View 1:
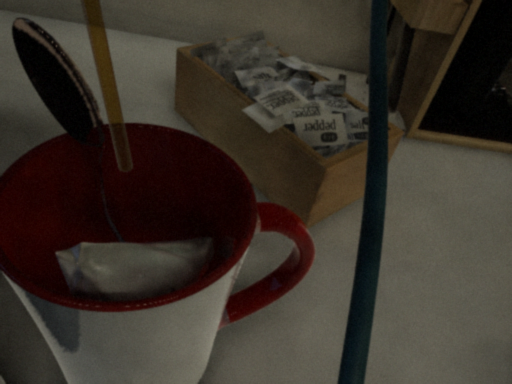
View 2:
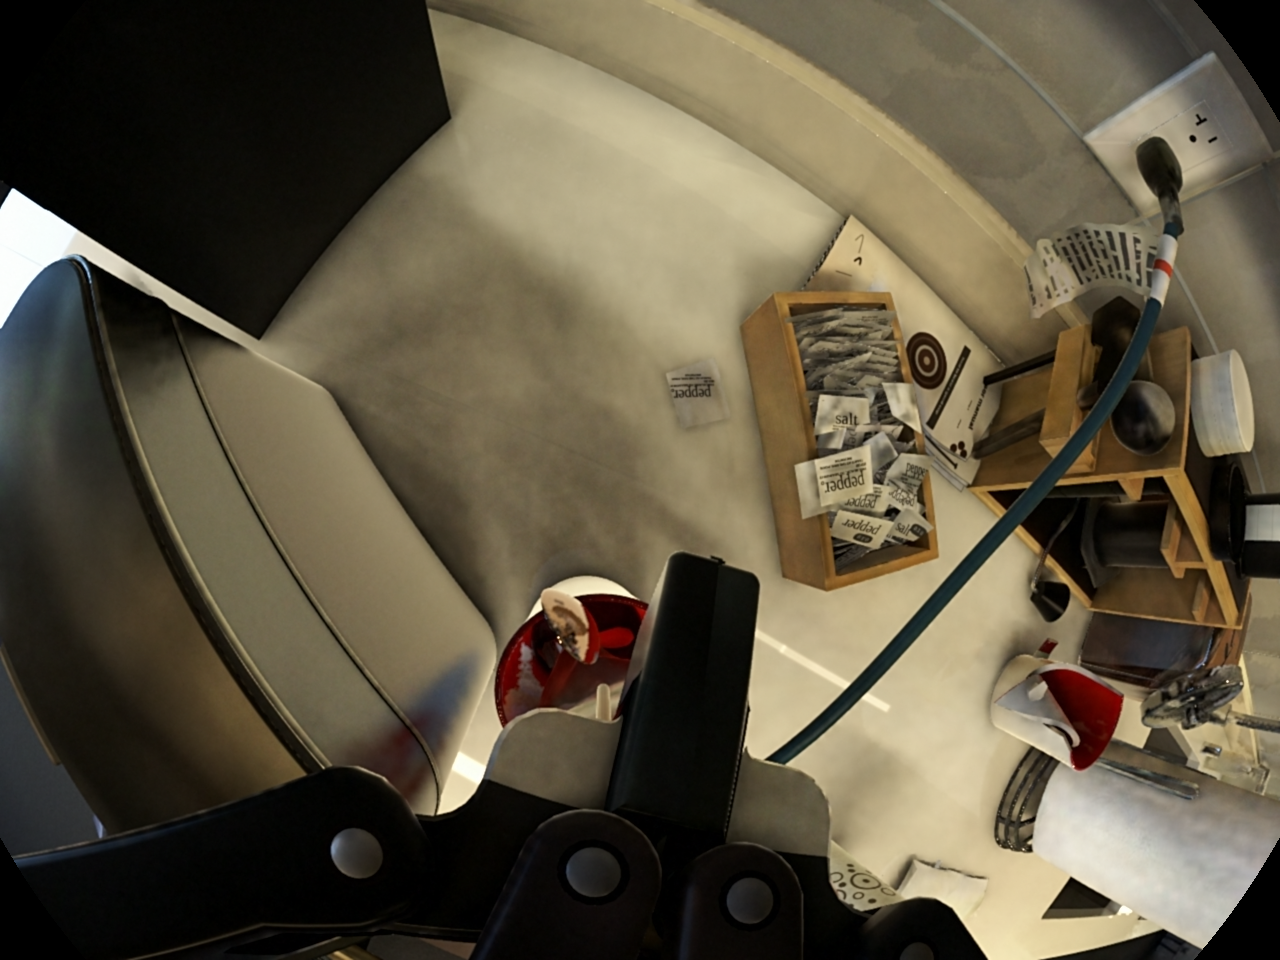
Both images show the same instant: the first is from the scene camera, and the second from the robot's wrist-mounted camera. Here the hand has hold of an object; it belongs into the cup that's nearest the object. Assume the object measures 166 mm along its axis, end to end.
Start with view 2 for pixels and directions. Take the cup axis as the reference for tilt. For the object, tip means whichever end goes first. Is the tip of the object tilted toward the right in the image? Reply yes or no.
yes
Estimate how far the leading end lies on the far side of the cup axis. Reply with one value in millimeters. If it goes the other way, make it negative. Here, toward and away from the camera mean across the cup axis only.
-6.2
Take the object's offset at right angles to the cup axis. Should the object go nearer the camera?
No
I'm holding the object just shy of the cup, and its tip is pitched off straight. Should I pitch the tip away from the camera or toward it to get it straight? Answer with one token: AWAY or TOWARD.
TOWARD
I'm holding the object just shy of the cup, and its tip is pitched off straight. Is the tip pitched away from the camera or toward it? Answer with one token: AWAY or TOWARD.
AWAY
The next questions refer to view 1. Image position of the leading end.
x=126, y=168
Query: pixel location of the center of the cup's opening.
x=132, y=195
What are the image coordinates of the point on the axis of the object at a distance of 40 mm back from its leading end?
x=101, y=55
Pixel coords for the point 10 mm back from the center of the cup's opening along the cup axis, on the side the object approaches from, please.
x=130, y=174
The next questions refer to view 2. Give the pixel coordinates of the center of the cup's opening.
x=601, y=696
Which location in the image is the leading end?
x=603, y=688
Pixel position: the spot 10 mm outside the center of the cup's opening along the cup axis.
x=603, y=705
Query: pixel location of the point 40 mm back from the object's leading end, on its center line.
x=603, y=713
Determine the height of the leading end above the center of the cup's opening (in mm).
7.0 mm
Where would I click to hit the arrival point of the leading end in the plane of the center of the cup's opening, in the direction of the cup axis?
x=602, y=683
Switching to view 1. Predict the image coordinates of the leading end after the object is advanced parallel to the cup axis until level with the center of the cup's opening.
x=127, y=183
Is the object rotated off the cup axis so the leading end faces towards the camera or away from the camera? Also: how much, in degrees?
towards, 7 deg
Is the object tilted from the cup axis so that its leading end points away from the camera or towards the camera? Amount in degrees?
towards, 7 deg
